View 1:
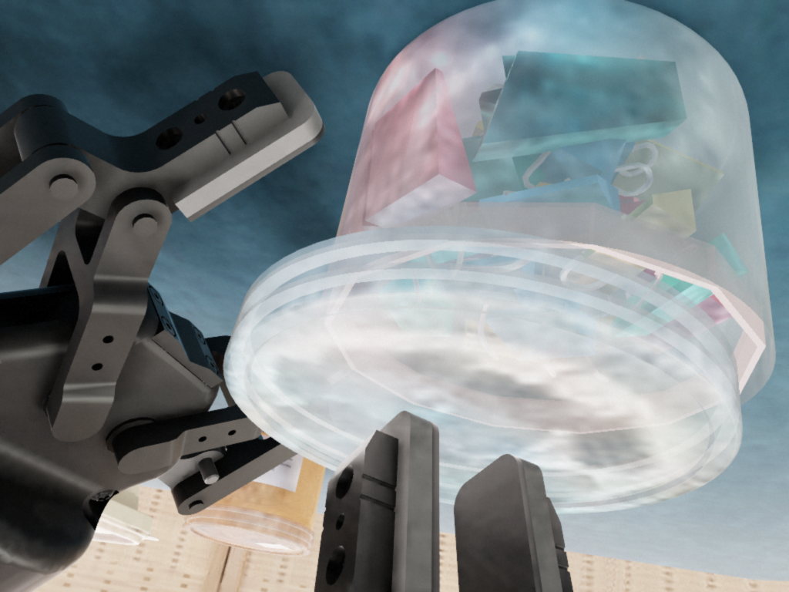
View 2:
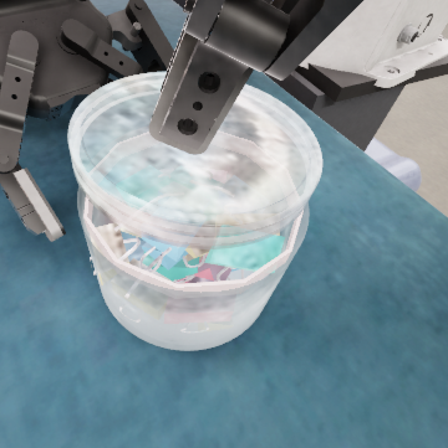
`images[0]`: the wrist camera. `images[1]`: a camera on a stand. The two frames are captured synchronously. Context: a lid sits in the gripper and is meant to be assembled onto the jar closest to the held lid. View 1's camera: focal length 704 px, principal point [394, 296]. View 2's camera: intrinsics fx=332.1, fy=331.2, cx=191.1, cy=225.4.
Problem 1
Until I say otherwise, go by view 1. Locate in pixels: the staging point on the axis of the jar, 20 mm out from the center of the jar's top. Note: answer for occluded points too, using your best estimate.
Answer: [523, 445]

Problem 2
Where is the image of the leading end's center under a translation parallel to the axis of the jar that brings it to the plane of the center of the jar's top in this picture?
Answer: [477, 340]

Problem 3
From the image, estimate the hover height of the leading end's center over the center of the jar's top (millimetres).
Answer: 9 mm

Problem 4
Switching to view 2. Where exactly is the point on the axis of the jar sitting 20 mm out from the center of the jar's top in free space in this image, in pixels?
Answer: [199, 154]

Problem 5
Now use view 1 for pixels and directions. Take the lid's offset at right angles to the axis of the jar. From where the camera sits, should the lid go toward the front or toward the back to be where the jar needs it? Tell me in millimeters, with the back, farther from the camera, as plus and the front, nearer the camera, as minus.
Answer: +6 mm

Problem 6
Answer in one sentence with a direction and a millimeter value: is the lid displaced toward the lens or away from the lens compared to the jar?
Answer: It is displaced 6 mm toward the lens.

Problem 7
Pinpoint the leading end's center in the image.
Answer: [473, 378]

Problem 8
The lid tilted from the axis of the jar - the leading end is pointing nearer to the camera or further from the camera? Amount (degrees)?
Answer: further, 3.2 degrees

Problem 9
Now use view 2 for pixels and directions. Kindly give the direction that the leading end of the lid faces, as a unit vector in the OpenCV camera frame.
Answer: [-0.12, 0.64, 0.76]

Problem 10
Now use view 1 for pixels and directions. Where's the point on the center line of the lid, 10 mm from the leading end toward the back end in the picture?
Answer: [467, 421]

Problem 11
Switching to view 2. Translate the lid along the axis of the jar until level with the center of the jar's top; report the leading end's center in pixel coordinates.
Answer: [193, 169]

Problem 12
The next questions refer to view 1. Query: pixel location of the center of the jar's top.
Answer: [530, 359]

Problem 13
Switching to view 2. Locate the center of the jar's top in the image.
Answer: [195, 191]

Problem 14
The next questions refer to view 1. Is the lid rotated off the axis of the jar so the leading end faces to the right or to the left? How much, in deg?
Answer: right, 0.5 degrees

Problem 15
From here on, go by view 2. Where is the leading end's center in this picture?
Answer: [195, 154]
